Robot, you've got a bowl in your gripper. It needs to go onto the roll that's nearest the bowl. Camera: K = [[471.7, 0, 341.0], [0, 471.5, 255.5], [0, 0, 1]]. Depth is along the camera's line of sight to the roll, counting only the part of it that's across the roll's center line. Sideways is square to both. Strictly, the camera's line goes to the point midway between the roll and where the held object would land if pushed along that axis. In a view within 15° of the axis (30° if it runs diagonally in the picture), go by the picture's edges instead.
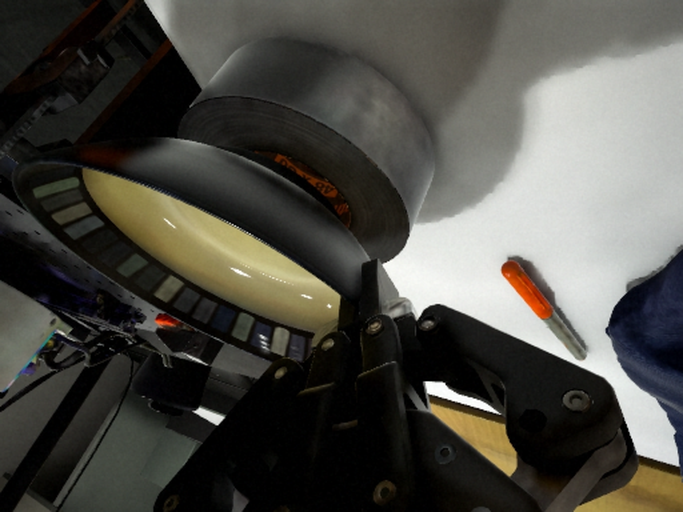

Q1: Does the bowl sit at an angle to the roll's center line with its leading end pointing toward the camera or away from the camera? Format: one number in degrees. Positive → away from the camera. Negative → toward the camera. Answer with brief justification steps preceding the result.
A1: If it were straight, the bowl would be seen about 62° from end-on
It's seen about 64° from end-on
Its tail end leans 64 - 62 = 2° away from the camera, so its leading end points toward the camera
Answer: -2
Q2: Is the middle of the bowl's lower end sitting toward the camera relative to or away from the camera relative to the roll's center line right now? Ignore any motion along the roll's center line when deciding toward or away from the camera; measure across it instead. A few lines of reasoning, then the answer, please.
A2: Leading end at [267, 206], roll at [290, 198]
Gap along the axis ≈ 15.7 mm
Pushed straight on, it lands at [279, 185]
Its miss has a component of 5.2 px toward the camera
Scale that way ≈ 0.86 px/mm
Offset = 5.2 / 0.86 = 6.0 mm
Answer: toward
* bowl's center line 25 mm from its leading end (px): [246, 242]
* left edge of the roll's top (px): [176, 132]
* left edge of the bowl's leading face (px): [188, 162]
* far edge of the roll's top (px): [264, 241]
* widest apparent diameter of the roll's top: 258 px
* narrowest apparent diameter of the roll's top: 128 px
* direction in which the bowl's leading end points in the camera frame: [0.38, -0.82, 0.43]
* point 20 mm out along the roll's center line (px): [275, 224]
